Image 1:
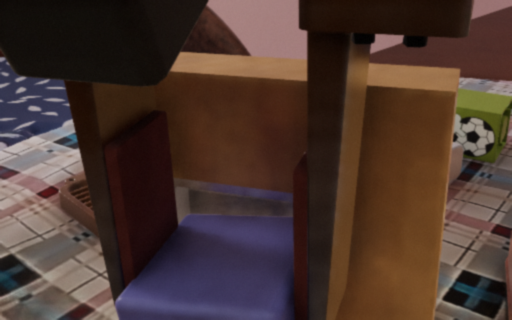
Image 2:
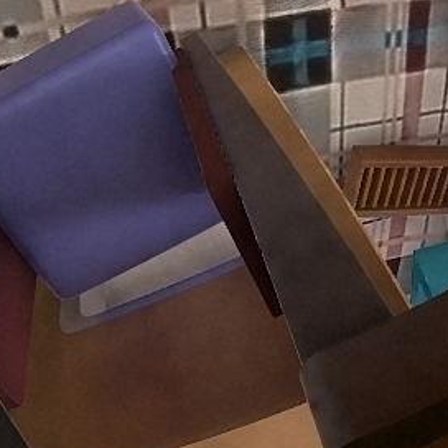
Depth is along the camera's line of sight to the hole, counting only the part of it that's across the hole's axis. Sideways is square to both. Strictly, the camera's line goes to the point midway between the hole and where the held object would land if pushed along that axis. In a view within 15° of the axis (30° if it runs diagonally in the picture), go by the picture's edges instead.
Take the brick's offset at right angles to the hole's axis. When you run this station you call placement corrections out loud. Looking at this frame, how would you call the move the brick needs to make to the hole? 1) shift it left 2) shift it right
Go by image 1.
1
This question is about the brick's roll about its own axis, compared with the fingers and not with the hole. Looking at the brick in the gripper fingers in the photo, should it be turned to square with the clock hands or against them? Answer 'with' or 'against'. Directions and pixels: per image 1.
with
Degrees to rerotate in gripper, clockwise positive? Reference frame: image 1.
+8°
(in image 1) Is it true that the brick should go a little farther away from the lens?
Yes
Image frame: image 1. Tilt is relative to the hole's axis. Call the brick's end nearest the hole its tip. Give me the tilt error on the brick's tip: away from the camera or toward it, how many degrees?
Toward the camera, 2°
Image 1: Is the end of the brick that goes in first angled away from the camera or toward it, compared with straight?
toward
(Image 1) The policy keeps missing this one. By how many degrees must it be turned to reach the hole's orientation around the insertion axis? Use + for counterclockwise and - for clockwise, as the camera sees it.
-7°
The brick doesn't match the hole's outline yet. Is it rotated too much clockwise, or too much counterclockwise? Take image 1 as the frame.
It's rotated too much counterclockwise.
